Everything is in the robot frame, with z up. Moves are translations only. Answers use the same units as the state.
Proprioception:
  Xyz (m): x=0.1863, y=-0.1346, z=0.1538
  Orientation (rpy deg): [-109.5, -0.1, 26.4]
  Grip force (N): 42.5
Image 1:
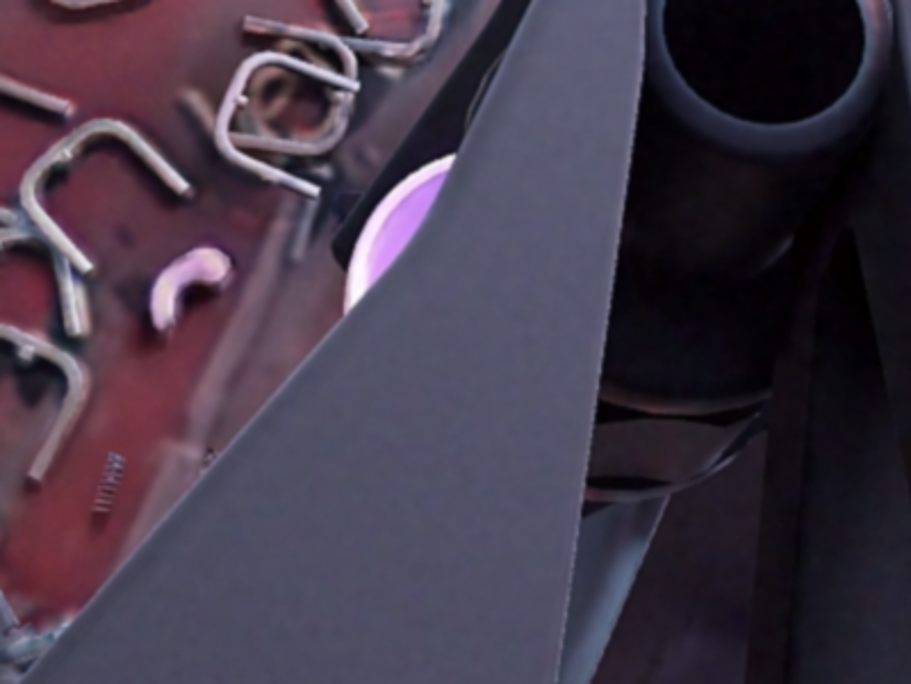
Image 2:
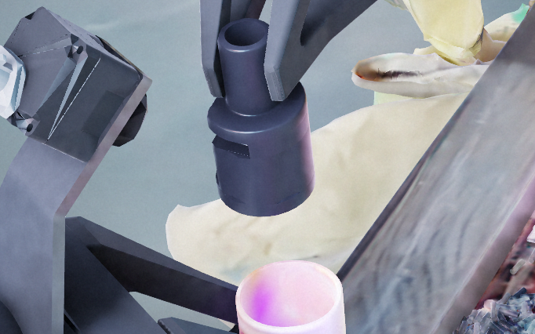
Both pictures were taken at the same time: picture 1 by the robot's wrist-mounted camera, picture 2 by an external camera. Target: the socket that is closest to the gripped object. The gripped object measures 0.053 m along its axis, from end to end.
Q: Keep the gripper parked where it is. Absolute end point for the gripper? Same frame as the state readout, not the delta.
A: x=0.1863, y=-0.1346, z=0.1538
